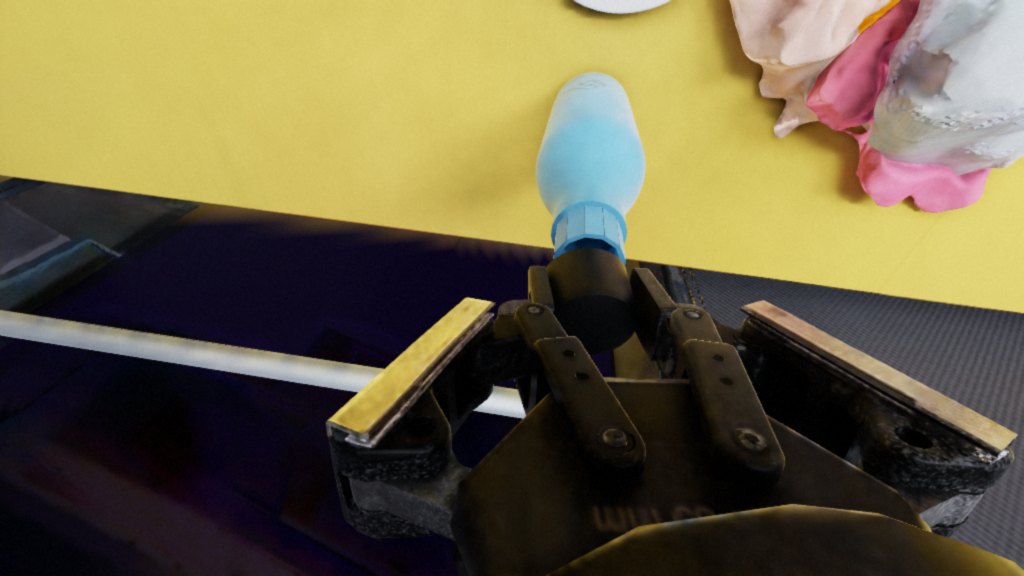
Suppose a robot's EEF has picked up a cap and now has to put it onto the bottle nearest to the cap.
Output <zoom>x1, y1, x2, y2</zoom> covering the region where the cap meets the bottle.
<zoom>500, 190, 680, 370</zoom>
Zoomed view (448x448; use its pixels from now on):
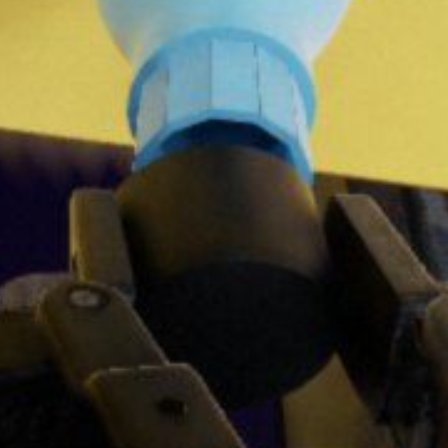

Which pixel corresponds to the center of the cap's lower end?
[207, 227]

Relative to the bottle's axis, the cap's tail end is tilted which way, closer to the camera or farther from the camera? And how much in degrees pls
6° farther

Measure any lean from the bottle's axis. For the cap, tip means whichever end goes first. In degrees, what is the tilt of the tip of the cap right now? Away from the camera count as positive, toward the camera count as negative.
-6°

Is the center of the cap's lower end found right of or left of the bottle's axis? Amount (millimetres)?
2 mm left

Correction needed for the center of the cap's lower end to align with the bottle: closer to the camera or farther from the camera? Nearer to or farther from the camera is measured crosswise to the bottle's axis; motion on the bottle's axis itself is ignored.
closer

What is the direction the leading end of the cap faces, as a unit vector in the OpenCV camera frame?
[0.01, -0.69, 0.73]

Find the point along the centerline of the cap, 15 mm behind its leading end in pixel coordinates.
[218, 289]

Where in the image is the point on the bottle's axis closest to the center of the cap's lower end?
[220, 204]

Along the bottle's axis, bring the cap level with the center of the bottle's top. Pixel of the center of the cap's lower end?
[207, 209]

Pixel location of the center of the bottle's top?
[220, 186]

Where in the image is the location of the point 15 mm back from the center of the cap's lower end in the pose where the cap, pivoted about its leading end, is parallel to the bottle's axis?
[207, 282]

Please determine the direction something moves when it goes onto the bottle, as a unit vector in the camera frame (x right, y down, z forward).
[0.14, -0.62, 0.77]

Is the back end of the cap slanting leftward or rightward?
It slants rightward.
